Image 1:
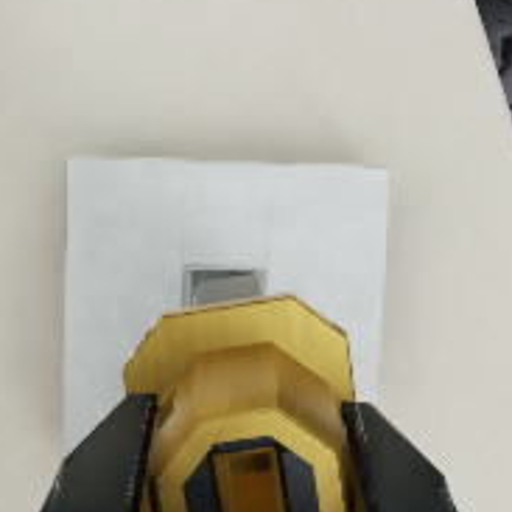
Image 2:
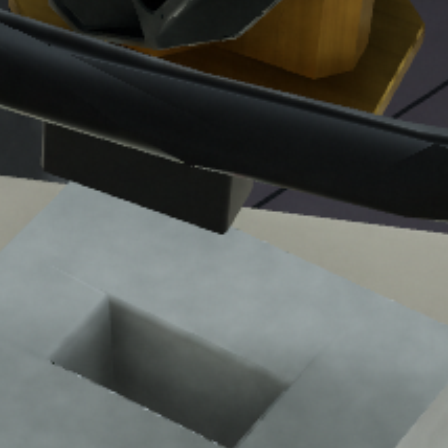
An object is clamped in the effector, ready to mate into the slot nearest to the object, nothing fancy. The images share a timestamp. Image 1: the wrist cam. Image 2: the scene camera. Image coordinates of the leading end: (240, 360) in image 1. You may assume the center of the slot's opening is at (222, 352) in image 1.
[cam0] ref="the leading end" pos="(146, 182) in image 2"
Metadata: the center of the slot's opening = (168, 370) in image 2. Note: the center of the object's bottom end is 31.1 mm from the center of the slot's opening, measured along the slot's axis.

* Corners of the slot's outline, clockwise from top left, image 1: (184, 266), (264, 268), (258, 437), (180, 434)
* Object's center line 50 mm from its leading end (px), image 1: (249, 478)
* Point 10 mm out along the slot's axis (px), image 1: (222, 362)
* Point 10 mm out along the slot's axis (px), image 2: (166, 320)
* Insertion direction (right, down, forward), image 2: [0.00, 0.67, 0.74]
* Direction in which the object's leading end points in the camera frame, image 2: [-0.08, 0.64, 0.77]
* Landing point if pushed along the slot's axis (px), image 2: (154, 347)
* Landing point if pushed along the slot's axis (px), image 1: (237, 330)
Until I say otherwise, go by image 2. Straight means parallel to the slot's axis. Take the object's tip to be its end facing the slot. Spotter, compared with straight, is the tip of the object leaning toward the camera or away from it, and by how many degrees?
Away from the camera, 3°
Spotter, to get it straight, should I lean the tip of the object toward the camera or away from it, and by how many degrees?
Toward the camera, 3°
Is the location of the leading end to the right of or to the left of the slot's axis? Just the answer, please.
Left
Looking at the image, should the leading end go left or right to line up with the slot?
Right
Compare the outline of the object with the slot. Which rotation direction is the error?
Counterclockwise
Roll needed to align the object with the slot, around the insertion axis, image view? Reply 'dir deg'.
cw 11
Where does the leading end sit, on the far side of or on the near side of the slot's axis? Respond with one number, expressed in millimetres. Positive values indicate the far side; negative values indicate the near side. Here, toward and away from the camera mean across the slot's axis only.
4
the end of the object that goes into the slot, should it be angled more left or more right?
right
